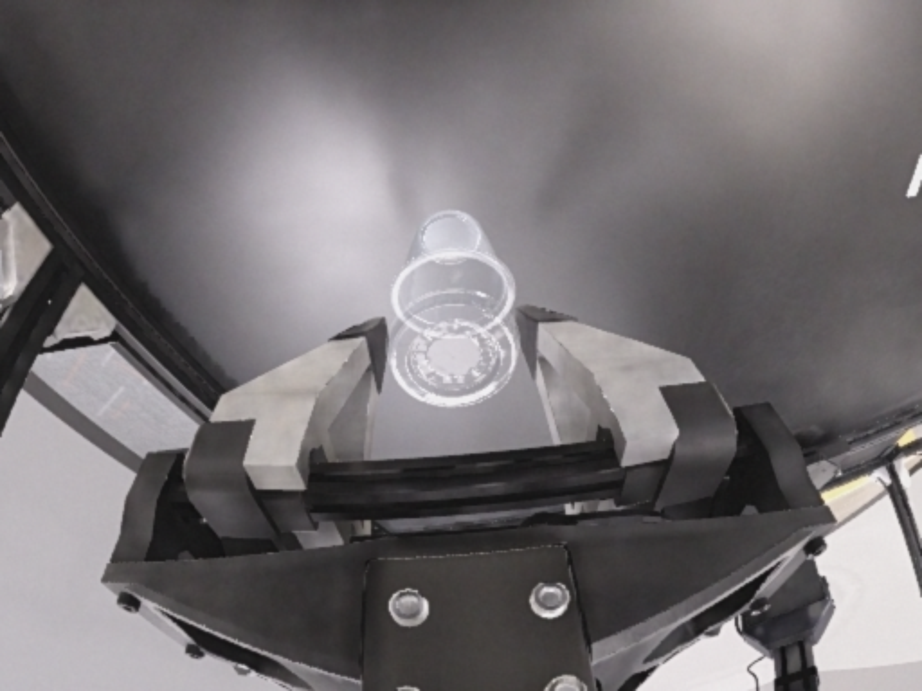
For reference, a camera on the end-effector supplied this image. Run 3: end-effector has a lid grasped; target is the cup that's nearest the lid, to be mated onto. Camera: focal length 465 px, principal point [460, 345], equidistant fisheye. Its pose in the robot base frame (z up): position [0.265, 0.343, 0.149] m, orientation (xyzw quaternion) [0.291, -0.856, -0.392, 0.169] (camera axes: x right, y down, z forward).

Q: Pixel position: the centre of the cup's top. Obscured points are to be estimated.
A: [453, 298]
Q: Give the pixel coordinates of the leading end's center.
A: [453, 347]
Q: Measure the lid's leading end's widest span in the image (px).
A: 134 px
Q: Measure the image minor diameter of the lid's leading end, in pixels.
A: 110 px
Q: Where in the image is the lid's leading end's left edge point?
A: [385, 352]
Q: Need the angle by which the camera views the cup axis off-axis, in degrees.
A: 45 degrees
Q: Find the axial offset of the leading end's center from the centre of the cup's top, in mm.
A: 11.5 mm
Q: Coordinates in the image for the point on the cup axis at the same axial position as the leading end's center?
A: [455, 323]
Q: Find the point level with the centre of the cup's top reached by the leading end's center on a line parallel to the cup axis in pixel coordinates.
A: [451, 323]
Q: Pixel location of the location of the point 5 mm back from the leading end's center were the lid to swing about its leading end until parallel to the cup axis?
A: [453, 359]
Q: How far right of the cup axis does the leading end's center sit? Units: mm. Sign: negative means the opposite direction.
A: -1.2
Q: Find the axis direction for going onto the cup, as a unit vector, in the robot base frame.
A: [0.00, 0.00, -1.00]
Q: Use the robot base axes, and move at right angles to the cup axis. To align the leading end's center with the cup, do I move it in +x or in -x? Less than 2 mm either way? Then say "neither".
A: +x
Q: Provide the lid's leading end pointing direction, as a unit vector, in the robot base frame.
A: [-0.16, 0.20, -0.97]
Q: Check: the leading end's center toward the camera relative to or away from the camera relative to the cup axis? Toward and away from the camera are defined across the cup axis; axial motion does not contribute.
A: away
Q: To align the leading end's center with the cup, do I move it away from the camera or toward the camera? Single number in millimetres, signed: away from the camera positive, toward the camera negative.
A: -12.5
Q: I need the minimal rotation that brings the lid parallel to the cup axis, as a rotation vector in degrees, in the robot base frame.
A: [-12, -9, 0]
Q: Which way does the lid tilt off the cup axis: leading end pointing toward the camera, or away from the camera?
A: away
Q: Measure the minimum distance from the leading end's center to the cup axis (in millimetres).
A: 12.6 mm
